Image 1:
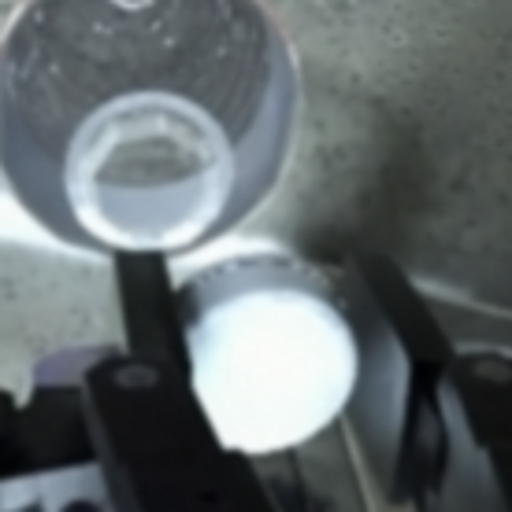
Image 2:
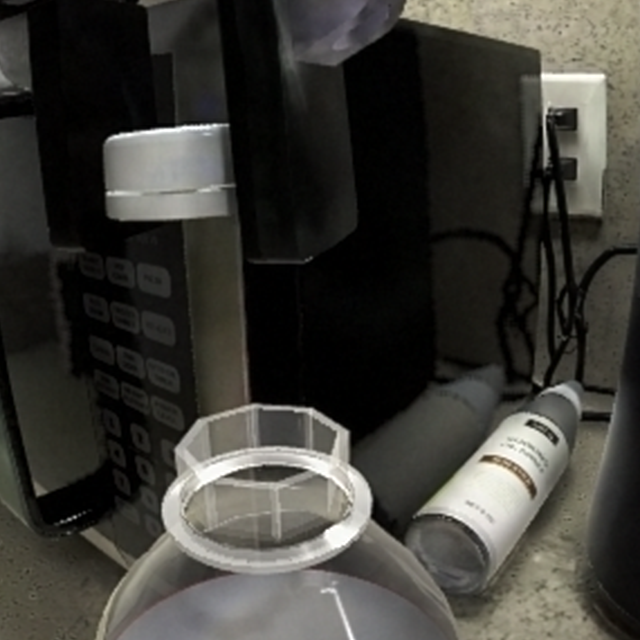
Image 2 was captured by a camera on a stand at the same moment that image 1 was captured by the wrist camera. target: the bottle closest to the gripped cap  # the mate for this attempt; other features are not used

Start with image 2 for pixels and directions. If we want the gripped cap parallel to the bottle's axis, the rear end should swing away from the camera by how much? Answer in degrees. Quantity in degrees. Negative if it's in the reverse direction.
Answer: -3.9
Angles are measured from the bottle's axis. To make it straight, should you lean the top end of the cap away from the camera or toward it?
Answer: toward
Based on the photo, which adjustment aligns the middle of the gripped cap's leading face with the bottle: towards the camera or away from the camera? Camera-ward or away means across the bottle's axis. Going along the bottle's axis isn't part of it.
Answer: towards
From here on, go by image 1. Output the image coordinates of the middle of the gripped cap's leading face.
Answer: (250, 335)
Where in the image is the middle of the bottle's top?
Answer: (151, 191)
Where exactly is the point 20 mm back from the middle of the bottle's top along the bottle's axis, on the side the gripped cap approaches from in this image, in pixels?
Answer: (156, 239)
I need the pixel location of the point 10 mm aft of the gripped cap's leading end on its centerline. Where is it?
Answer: (262, 371)
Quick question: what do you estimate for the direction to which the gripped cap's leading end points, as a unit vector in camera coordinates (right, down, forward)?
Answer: [-0.03, -0.44, 0.90]
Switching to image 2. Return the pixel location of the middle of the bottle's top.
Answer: (262, 440)
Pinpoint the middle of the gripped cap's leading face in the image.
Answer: (205, 208)
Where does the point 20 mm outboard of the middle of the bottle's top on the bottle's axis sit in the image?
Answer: (254, 297)
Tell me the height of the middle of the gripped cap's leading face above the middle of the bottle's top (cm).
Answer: 2.85 cm
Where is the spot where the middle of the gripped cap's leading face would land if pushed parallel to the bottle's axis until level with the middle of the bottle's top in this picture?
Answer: (218, 388)
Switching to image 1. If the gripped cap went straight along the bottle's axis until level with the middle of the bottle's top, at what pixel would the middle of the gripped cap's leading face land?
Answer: (231, 257)
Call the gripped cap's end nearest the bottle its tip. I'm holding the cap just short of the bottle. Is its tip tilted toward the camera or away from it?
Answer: Toward the camera.
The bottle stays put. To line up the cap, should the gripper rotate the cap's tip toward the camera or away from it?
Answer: Rotate the tip 3.2° away from the camera.
